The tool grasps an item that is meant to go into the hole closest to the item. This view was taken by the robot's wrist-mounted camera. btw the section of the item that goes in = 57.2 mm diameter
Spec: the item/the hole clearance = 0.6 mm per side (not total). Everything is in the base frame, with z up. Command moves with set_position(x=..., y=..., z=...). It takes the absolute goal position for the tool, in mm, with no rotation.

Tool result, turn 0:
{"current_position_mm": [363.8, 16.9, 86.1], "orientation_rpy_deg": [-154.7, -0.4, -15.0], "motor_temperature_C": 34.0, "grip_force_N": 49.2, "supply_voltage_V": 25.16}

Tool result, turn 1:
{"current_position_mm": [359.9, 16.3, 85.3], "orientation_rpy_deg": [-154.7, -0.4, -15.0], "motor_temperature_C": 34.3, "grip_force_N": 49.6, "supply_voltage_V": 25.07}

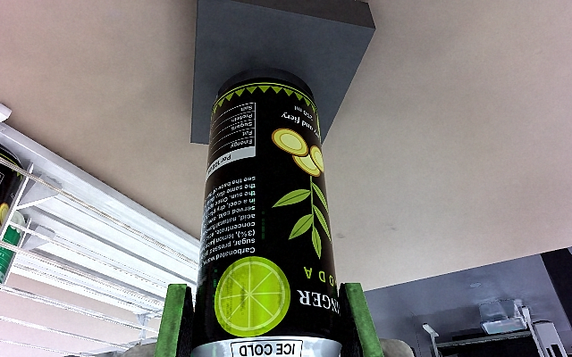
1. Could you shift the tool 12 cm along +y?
set_position(x=359.9, y=136.3, z=85.3)
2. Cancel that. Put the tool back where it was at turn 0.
set_position(x=363.8, y=16.9, z=86.1)
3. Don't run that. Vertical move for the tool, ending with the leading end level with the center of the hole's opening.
set_position(x=359.9, y=16.3, z=74.5)
